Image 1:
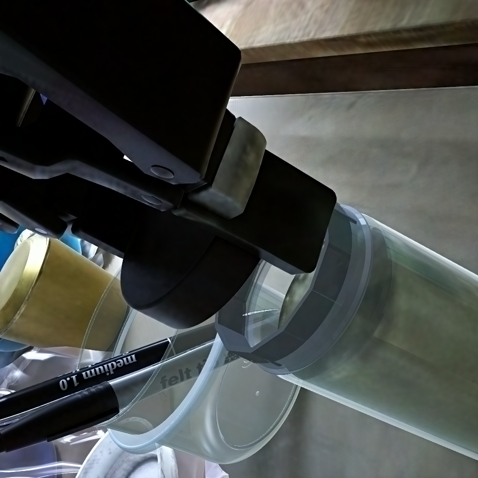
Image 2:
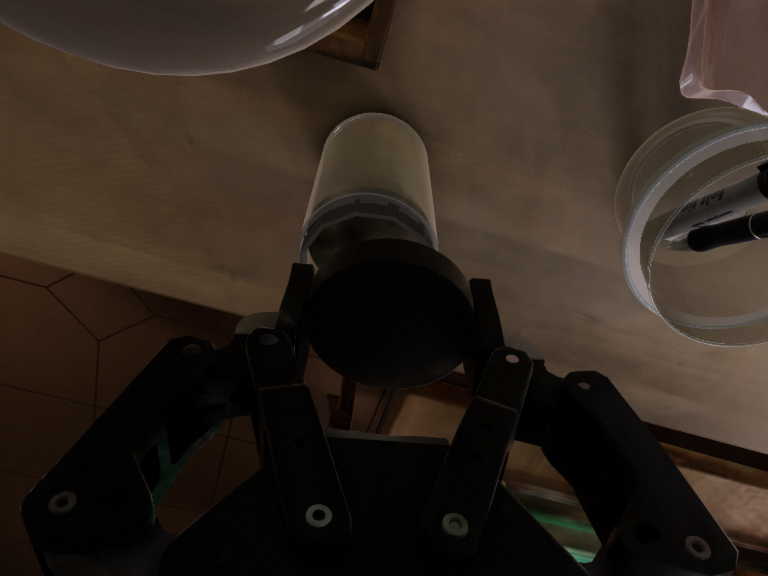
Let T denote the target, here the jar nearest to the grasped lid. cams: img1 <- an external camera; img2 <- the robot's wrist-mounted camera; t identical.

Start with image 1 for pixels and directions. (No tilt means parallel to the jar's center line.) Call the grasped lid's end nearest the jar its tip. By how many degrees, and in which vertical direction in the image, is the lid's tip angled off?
2° down
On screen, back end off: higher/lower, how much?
Higher, 2°
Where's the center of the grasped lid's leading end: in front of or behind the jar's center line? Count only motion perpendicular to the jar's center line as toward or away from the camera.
Behind
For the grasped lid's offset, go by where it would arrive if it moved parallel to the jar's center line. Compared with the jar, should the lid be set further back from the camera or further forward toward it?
Further forward
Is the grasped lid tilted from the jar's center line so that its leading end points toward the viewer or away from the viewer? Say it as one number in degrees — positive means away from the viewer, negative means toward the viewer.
-1
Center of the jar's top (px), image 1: (268, 268)
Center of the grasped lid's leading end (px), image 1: (219, 239)
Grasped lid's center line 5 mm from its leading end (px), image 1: (204, 230)
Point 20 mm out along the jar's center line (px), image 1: (204, 234)
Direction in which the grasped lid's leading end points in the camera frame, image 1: [0.78, 0.46, 0.43]
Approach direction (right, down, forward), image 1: [0.79, 0.42, 0.45]
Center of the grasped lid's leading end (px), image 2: (390, 305)
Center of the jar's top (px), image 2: (366, 274)
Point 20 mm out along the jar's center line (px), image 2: (363, 309)
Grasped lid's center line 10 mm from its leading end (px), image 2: (390, 325)
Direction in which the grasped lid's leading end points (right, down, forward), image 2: [0.03, -0.59, 0.80]
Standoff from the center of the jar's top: 11 mm
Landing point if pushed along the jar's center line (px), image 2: (391, 285)
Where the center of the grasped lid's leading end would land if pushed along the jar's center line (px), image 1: (254, 257)
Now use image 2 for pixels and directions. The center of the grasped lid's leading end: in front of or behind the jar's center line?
Behind
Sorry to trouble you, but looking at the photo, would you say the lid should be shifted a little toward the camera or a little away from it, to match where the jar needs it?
toward
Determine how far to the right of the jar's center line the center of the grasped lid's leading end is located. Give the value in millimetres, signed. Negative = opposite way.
+9
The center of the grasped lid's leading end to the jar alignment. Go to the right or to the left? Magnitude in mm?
Left, 9 mm
